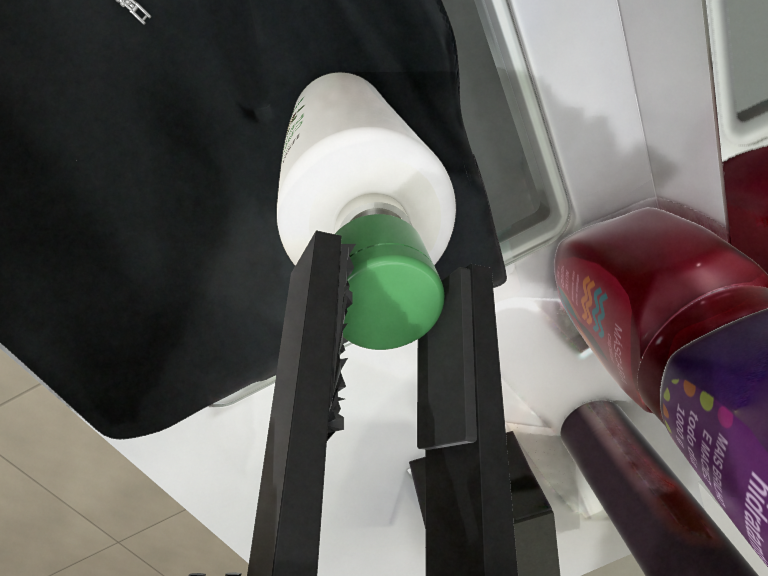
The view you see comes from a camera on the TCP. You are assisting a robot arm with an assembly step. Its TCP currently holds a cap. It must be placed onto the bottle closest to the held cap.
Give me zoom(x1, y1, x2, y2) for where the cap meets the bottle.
zoom(300, 160, 460, 320)
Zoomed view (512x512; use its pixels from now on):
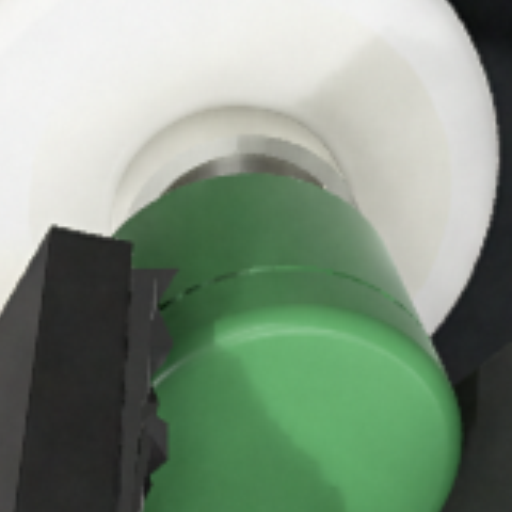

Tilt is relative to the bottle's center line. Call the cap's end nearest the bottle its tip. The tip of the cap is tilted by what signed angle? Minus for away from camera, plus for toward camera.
+7°

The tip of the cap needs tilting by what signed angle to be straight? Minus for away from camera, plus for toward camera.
-7°

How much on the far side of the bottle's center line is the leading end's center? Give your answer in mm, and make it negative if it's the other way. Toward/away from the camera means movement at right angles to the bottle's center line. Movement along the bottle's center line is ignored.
0.2

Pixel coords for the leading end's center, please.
(238,318)

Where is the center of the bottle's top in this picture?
(243,253)

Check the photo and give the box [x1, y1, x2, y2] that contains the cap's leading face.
[75, 171, 398, 451]

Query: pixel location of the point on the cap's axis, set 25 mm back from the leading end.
(283,472)

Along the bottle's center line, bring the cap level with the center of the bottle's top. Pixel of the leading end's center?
(220,262)

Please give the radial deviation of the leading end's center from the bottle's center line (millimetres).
2.5 mm
